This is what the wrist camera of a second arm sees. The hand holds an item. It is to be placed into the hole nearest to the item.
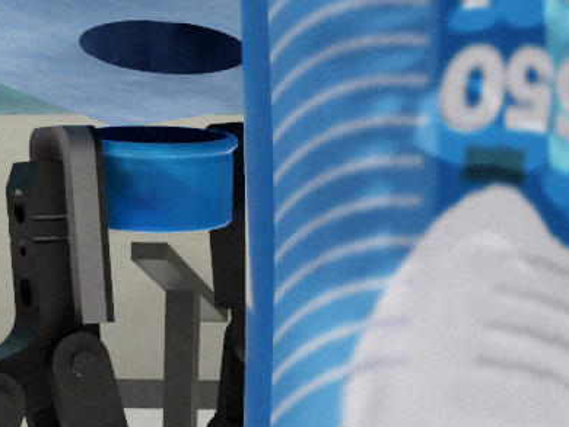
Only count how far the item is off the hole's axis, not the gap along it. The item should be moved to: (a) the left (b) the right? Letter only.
b
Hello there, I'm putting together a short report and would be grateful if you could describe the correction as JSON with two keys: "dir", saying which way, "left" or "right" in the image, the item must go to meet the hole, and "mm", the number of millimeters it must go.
{"dir": "right", "mm": 1.3}
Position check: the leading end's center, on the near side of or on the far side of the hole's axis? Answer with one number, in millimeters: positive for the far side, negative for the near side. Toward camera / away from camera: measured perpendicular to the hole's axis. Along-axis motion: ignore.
+2.5
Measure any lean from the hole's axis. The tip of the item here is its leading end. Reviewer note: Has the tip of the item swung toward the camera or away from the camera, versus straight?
The tip has swung 20° toward the camera.
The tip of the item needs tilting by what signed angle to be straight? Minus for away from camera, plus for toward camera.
-20°
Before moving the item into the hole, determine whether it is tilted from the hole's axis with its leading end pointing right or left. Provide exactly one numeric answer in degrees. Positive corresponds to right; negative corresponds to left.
-2
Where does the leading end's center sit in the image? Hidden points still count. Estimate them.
(156, 132)
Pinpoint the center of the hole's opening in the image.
(164, 48)
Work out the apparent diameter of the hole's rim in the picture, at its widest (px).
172
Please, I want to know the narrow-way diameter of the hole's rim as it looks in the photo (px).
53
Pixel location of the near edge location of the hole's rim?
(165, 20)
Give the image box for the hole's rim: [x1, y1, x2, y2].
[78, 19, 249, 74]
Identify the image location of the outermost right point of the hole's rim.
(251, 54)
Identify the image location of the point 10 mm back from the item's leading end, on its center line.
(157, 184)
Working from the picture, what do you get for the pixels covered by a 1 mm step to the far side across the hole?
1.6
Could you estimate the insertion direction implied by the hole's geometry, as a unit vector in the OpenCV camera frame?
[0.02, -1.00, 0.00]
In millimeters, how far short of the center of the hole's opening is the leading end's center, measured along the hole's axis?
16.2 mm
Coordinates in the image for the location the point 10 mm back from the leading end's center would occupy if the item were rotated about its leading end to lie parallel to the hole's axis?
(155, 182)
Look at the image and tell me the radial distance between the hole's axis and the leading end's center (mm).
2.8
